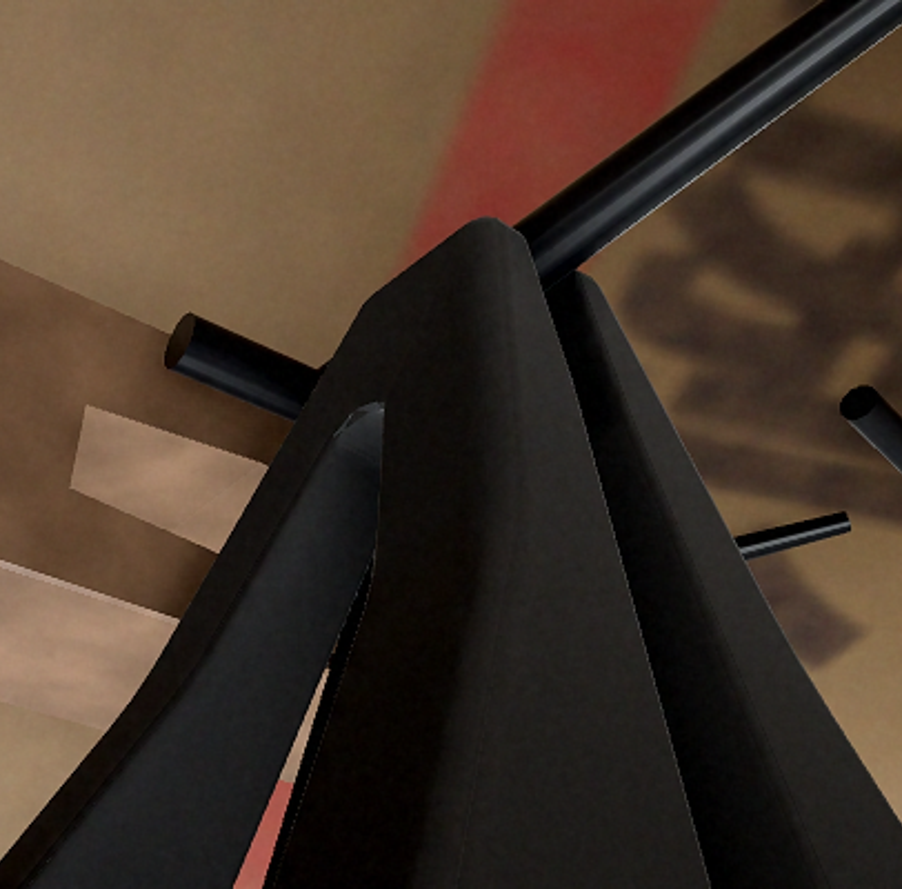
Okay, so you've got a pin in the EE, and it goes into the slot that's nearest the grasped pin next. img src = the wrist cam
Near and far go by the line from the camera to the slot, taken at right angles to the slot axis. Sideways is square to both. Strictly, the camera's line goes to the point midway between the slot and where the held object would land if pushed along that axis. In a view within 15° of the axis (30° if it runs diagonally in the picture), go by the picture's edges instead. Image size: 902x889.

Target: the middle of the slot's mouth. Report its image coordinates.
(254, 513)

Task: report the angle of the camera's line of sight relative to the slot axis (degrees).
40°

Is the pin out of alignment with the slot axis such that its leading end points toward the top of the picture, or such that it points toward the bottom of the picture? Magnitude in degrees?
0°

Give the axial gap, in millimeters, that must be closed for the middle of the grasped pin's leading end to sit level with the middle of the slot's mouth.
3.7 mm

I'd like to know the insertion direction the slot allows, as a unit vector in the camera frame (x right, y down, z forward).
[-0.57, 0.41, 0.71]

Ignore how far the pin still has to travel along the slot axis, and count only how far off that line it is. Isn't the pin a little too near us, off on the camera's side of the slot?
No

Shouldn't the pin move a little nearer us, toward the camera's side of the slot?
Yes

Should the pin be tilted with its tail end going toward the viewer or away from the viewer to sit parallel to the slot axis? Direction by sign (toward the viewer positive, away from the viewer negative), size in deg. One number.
-1

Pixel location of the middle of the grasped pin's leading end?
(313, 418)

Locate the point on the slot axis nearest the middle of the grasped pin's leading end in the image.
(279, 495)

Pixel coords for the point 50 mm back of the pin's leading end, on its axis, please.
(805, 53)

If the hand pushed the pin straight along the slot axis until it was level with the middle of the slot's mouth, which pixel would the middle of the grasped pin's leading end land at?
(289, 436)

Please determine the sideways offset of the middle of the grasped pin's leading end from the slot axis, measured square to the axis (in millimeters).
8.7 mm
